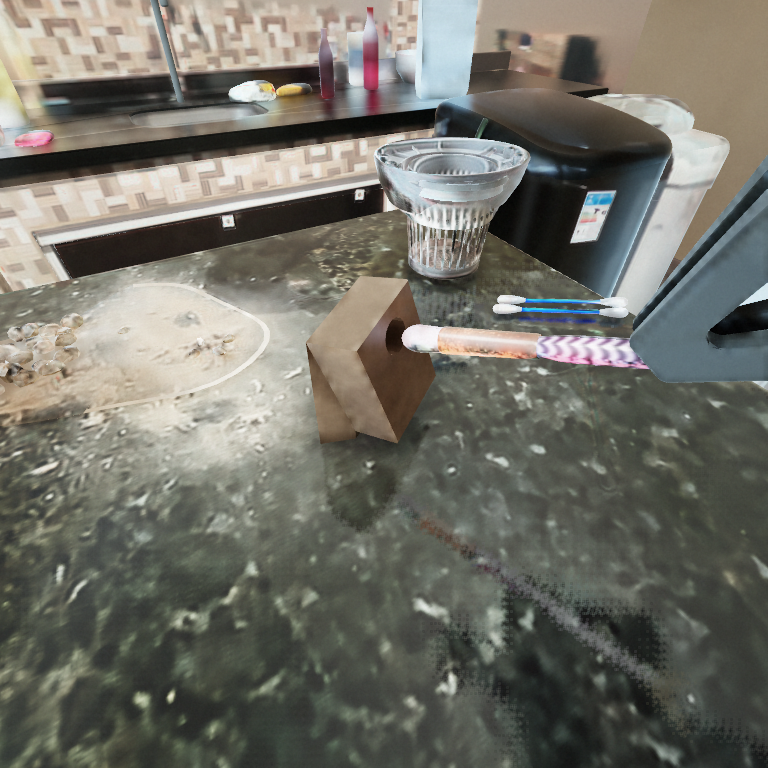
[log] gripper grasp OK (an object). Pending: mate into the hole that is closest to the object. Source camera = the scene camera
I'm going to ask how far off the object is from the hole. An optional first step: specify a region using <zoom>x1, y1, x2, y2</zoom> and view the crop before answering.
<zoom>370, 280, 510, 420</zoom>
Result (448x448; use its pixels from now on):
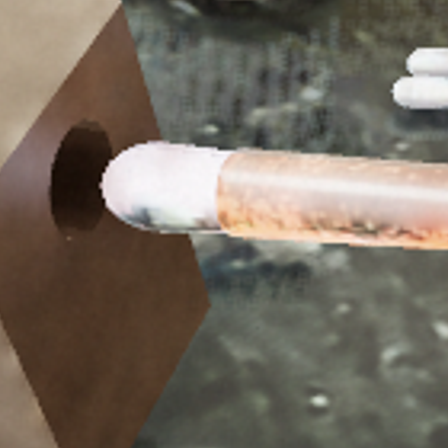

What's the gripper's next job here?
Swing the object's rear end 4 degrees down in the image, pivoting on its leading end. Then guide it straight in.
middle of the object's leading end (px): (106, 183)
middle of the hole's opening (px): (82, 180)
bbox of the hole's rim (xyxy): [49, 118, 113, 240]
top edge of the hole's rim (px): (91, 118)
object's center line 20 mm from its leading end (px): (273, 195)
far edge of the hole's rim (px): (112, 184)
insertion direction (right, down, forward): [-0.84, -0.18, 0.51]
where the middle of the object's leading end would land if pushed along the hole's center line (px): (84, 180)
